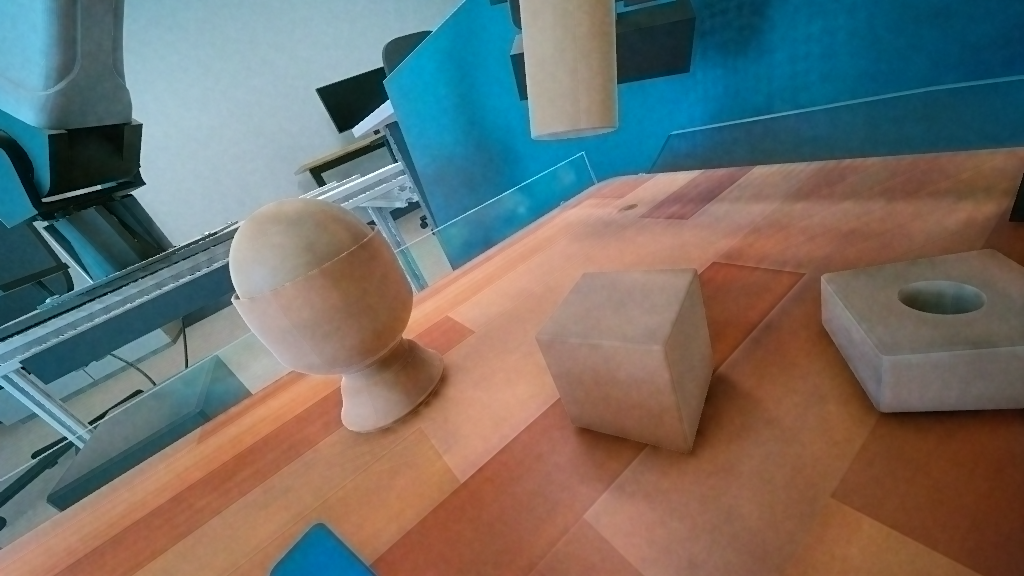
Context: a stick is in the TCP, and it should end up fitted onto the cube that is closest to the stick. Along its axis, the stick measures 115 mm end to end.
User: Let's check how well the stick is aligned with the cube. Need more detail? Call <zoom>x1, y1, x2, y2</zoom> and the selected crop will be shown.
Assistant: <zoom>330, 0, 870, 540</zoom>
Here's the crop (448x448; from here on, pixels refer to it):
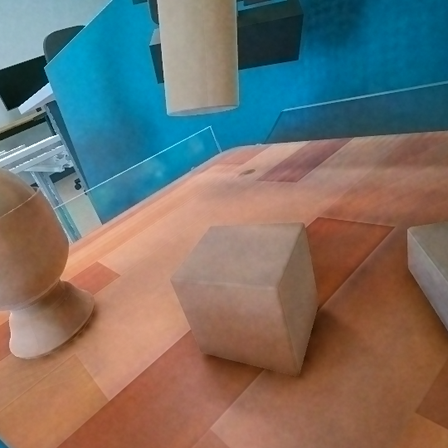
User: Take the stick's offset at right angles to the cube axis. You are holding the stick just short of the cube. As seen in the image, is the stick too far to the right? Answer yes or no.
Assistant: Yes
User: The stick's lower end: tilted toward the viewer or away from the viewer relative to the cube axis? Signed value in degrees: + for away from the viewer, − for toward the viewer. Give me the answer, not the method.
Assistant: -12
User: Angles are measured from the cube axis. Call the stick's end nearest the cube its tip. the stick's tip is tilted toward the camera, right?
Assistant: yes
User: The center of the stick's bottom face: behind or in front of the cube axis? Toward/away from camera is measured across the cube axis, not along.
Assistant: in front
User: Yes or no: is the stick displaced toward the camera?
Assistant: Yes
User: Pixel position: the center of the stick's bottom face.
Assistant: (202, 111)
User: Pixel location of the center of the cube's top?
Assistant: (236, 250)
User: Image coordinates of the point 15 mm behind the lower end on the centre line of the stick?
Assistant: (198, 33)
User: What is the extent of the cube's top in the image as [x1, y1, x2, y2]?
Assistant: [167, 221, 305, 288]
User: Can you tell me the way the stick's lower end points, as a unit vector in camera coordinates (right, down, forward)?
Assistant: [0.10, 0.95, 0.29]
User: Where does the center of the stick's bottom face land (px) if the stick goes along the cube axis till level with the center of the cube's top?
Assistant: (243, 252)
